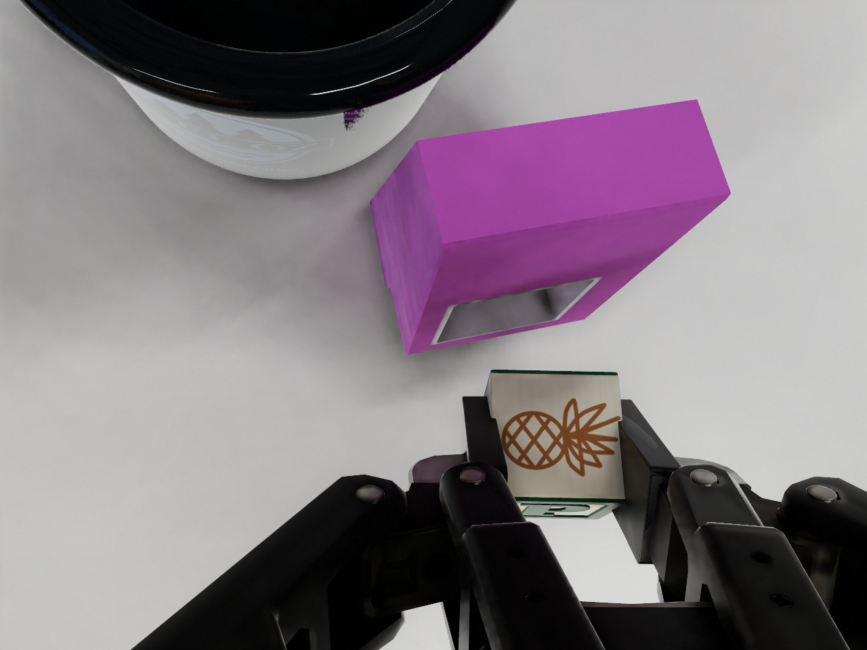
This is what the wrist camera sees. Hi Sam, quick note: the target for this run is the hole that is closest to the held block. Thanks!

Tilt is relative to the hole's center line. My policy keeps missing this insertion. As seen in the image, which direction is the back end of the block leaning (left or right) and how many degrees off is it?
Left, 12 degrees
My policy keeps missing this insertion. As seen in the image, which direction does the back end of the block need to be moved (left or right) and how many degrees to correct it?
Right, 12 degrees
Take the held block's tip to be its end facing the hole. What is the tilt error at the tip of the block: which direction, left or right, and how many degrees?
Right, 12°
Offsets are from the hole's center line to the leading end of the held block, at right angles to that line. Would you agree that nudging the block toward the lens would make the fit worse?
No
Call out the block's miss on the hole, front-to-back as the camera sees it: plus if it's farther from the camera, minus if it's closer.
+4.8 mm
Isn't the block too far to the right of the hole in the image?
Yes
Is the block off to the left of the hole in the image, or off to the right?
It's off to the right.
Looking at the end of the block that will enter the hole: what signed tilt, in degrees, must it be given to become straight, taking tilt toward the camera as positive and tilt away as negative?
11°
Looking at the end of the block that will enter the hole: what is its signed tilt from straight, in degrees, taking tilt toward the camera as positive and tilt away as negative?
-11°
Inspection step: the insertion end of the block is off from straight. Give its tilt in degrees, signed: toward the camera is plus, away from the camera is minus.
-11°
